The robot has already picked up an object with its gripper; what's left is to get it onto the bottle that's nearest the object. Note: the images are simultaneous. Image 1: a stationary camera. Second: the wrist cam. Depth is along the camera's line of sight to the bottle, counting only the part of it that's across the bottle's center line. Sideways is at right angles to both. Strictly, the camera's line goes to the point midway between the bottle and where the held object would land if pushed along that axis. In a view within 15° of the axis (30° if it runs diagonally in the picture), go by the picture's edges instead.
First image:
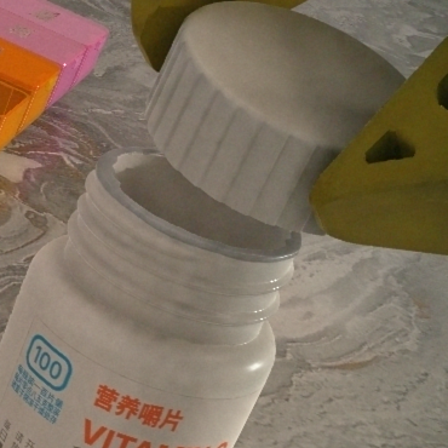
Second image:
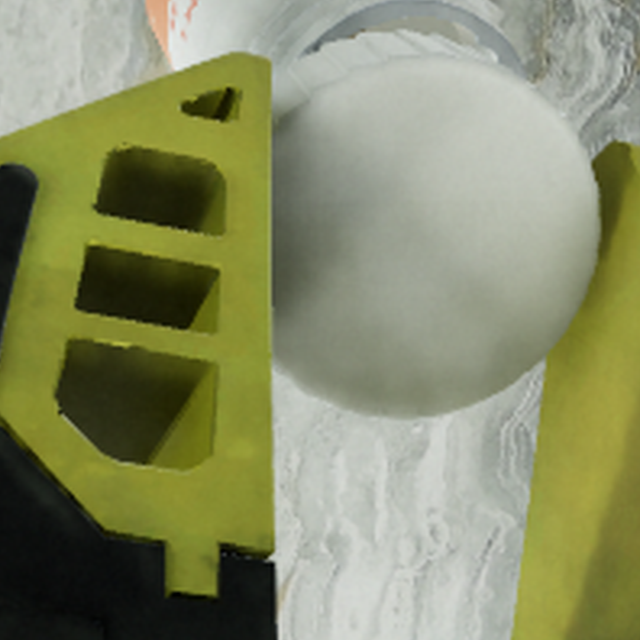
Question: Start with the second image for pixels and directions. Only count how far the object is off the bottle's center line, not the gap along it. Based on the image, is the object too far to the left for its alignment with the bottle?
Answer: Yes

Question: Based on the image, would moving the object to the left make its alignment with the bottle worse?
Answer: Yes

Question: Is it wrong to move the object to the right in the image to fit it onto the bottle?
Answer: No

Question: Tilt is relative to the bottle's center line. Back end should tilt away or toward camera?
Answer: away

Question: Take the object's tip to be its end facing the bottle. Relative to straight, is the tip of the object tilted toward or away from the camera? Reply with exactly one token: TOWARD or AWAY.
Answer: AWAY

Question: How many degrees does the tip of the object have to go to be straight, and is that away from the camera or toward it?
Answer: 11°, toward the camera
